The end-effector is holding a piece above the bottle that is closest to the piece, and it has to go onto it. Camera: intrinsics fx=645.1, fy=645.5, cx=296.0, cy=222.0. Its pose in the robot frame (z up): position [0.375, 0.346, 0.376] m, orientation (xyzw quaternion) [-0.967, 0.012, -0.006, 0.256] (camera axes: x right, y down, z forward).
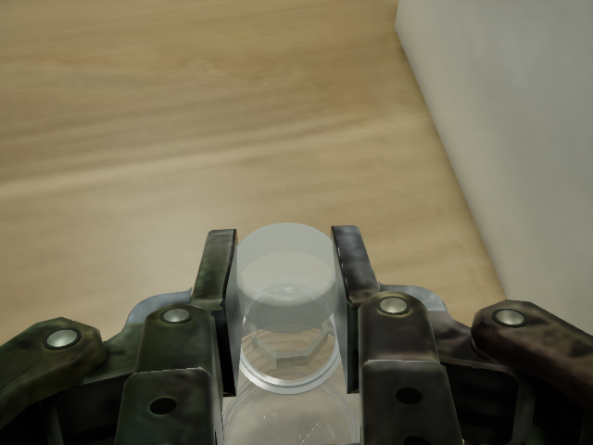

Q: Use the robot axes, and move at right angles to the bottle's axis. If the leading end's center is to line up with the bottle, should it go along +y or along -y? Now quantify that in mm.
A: -y, 4.7 mm

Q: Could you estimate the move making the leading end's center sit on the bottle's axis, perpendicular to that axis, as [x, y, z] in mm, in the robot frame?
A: [0.1, -4.7, 0.0]

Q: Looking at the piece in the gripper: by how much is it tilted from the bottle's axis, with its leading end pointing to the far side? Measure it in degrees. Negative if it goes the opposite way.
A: -16

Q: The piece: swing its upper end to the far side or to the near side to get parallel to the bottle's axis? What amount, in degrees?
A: near side, 16°

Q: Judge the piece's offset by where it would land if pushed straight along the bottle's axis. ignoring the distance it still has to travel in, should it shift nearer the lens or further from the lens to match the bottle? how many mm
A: nearer the lens, 4.7 mm

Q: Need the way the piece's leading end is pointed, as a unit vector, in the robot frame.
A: [0.02, -0.28, -0.96]

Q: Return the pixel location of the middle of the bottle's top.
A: [288, 319]

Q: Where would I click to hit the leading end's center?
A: [287, 290]

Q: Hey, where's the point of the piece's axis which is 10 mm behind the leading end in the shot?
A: [285, 261]

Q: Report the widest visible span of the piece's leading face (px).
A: 106 px

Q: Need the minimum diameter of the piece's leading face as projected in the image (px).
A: 82 px

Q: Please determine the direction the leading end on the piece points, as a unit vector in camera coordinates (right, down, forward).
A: [0.03, 0.72, 0.70]

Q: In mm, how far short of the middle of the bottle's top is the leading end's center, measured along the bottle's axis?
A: 7.4 mm

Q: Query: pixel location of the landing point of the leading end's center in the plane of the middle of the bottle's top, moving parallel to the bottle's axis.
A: [287, 302]
